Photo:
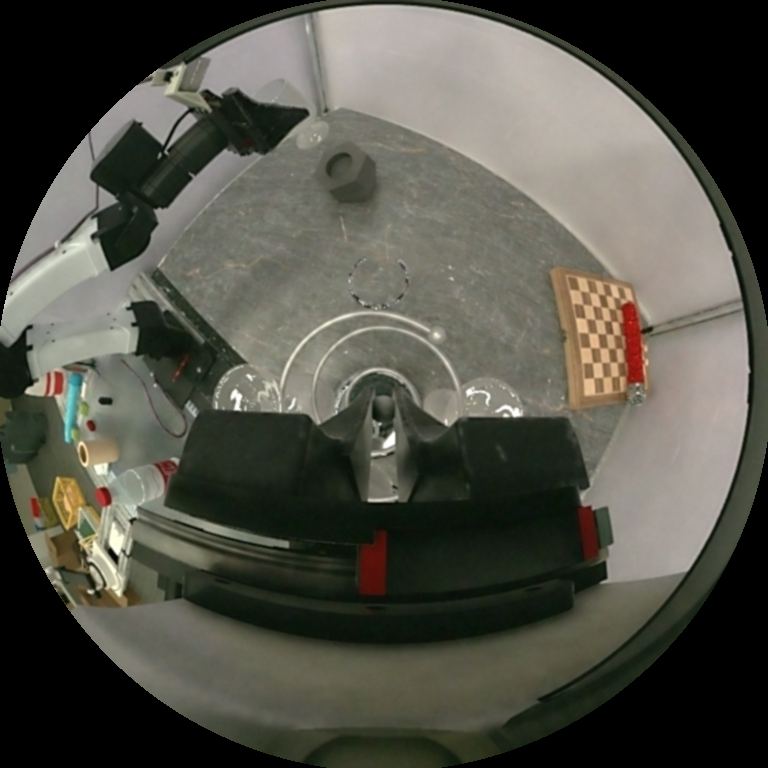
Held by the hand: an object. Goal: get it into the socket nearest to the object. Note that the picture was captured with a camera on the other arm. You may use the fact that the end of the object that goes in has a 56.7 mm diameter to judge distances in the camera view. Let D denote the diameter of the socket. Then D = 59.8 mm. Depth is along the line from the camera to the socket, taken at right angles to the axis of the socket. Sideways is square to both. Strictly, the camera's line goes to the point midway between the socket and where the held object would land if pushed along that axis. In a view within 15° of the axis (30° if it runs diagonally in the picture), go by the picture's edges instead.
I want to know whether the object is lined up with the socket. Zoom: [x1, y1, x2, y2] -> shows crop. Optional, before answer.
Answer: [220, 30, 400, 210]
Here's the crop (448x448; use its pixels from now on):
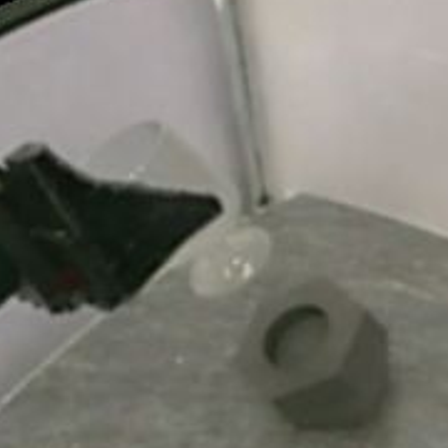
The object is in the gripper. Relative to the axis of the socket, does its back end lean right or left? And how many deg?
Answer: right, 4.7 deg
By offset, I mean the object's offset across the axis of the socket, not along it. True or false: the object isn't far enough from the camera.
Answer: True
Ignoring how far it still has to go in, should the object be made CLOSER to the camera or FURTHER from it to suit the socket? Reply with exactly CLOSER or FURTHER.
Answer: FURTHER
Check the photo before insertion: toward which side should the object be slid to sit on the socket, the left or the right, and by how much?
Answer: The left, 15 mm
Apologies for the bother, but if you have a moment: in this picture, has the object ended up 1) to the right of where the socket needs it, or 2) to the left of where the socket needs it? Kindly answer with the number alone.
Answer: 1
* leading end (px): x=231, y=262
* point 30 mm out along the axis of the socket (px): x=273, y=320
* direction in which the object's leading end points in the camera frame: [0.34, -0.19, 0.92]
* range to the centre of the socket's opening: 57.0 cm
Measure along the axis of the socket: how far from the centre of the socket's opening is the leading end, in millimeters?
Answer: Unclear from this far: roughly 89 to 147 mm. A closer look would help.
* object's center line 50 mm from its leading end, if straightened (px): x=179, y=227
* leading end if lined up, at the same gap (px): x=193, y=266
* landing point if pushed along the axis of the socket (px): x=329, y=337
